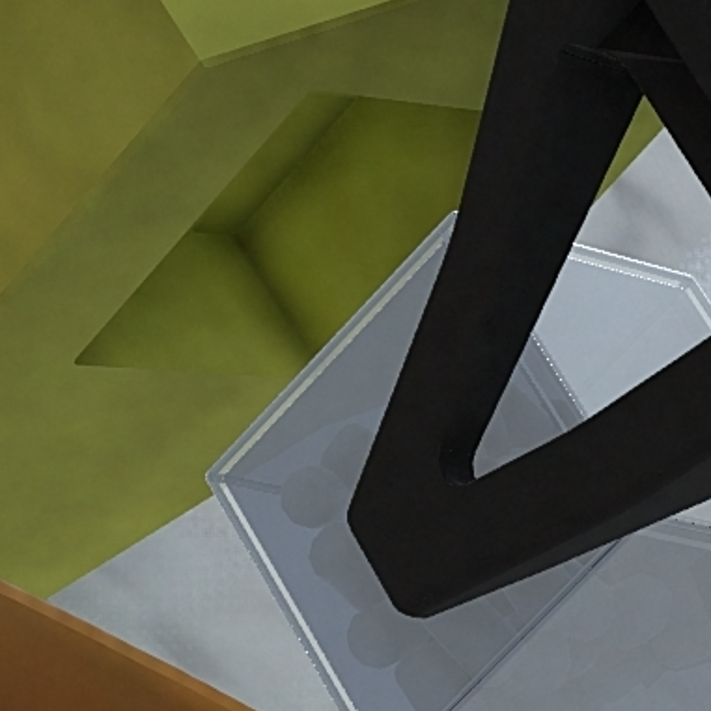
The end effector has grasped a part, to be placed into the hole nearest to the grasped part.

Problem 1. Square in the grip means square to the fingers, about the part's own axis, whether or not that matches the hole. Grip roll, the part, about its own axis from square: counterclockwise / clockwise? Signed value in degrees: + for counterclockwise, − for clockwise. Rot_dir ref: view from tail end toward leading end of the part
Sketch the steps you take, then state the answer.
Across its leading end, its midline runs from [326, 500] to [575, 239]
Square in the fingers, that would run from [324, 500] to [577, 239]
So it's rolled about 1° counterclockwise
Answer: 1
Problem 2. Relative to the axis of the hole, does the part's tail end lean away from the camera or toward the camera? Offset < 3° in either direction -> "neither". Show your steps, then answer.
If it were straight, the part would be seen about 64° from end-on
It's seen about 59° from end-on
Its tail end leans 64 - 59 = 5° toward the camera, so its leading end points away from the camera
Answer: Toward
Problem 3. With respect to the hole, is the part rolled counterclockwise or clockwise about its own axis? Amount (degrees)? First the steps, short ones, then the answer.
Across its leading end, its midline runs from [326, 500] to [575, 239]
Matched to the hole, that would run from [334, 502] to [567, 237]
So it's rolled about 4° clockwise
Answer: Clockwise, 4°
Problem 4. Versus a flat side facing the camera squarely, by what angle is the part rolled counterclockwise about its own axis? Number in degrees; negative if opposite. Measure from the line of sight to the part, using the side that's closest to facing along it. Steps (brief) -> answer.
Across its leading end, its midline runs from [326, 500] to [575, 239]
Square to the camera, that would run from [282, 474] to [616, 268]
So it's rolled about 27° counterclockwise
Answer: 27
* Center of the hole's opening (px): [320, 241]
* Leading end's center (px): [449, 371]
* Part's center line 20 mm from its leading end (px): [533, 507]
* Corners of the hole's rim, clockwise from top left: [310, 89], [564, 120], [329, 380], [70, 364]
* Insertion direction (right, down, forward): [-0.48, -0.73, 0.49]
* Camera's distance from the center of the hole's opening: 61.1 cm
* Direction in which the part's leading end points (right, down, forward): [-0.43, -0.70, 0.57]
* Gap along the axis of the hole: 22.0 mm
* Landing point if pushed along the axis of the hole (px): [350, 223]
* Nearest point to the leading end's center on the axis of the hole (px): [418, 389]
